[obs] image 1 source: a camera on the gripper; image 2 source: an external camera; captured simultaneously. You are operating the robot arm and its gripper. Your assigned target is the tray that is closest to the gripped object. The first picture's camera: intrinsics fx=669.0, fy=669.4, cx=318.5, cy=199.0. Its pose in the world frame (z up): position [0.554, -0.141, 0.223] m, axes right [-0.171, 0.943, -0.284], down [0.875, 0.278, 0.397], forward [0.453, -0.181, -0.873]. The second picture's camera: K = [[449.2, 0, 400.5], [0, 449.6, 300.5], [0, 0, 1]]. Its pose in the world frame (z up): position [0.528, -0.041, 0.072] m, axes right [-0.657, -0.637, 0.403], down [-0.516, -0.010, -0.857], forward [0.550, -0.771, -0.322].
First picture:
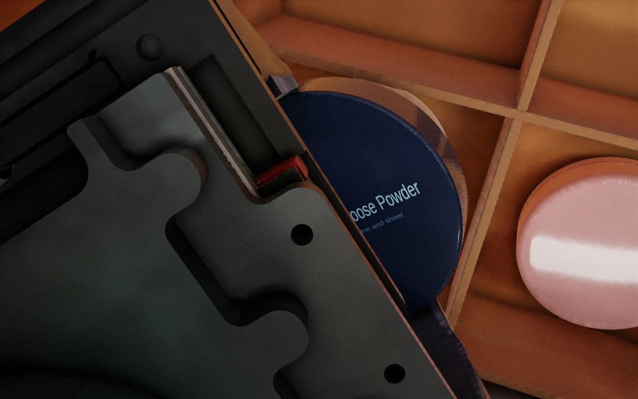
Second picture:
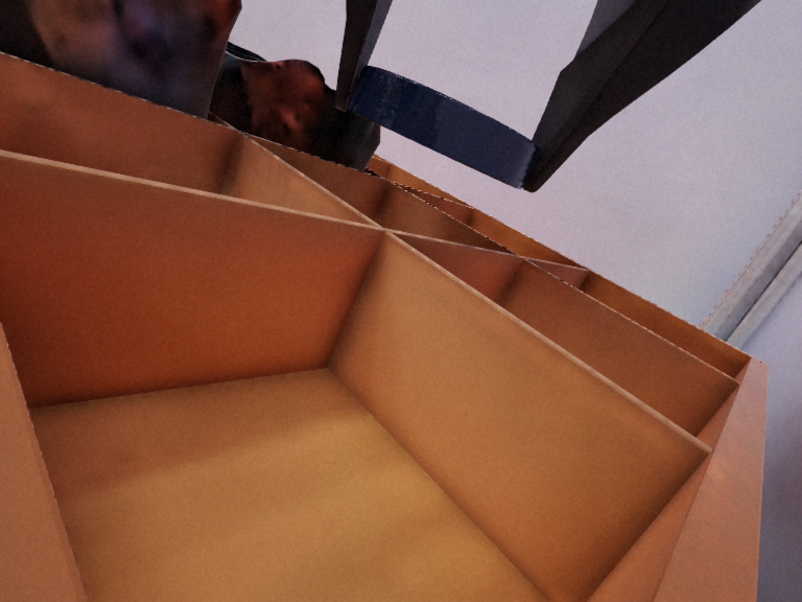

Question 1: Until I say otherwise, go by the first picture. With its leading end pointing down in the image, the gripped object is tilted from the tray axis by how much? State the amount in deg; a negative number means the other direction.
0
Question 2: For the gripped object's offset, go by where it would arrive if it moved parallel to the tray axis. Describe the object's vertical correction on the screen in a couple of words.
Move it down
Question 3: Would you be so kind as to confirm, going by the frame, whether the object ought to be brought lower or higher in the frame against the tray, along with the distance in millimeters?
Lower, 14 mm
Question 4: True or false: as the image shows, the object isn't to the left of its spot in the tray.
True
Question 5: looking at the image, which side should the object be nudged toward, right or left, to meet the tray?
left
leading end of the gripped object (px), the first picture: (341, 199)
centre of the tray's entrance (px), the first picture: (337, 209)
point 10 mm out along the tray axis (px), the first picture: (328, 224)
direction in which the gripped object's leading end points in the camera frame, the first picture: [0.28, -0.40, 0.87]
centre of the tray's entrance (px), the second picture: (389, 197)
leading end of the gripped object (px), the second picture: (435, 150)
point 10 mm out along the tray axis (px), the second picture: (399, 172)
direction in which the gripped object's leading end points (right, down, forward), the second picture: [-0.40, 0.86, 0.33]
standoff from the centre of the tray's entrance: 23 mm
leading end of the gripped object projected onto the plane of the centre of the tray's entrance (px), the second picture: (408, 211)
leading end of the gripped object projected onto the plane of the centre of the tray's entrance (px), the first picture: (361, 168)
